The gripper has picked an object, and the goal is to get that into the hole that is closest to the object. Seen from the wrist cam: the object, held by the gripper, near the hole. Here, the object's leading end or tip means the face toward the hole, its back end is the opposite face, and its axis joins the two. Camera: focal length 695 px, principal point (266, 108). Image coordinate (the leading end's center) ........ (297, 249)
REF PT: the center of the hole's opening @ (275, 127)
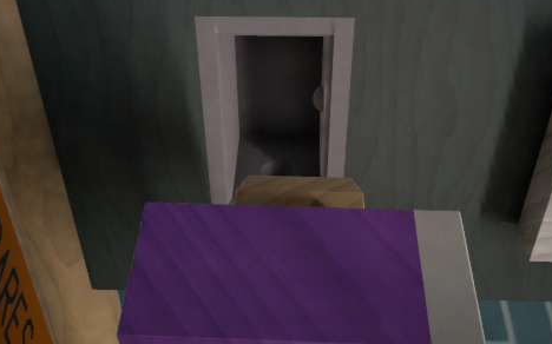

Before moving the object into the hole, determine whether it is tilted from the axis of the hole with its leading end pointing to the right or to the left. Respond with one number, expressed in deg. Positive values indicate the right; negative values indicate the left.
0
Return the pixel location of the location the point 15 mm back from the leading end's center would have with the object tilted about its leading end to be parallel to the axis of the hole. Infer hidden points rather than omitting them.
(296, 326)
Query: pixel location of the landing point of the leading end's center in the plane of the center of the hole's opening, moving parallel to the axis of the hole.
(299, 137)
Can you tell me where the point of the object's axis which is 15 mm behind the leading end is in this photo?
(296, 332)
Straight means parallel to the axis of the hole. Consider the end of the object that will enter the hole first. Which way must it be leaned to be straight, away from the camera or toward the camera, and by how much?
Away from the camera, 6°
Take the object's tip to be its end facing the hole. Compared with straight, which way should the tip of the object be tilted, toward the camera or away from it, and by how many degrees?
Away from the camera, 6°
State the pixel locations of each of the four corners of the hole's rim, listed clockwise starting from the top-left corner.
(218, 35), (331, 36), (323, 204), (229, 202)
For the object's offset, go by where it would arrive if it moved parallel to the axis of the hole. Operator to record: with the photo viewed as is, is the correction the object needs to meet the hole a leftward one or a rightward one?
Leftward
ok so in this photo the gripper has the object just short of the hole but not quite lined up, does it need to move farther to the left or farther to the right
farther to the left
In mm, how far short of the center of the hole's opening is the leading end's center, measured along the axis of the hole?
28.7 mm
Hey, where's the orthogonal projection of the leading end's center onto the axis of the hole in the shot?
(269, 237)
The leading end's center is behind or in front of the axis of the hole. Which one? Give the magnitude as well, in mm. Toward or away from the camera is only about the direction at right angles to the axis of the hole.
behind, 2.4 mm
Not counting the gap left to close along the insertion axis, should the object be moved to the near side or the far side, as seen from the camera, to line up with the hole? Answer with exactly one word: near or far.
near
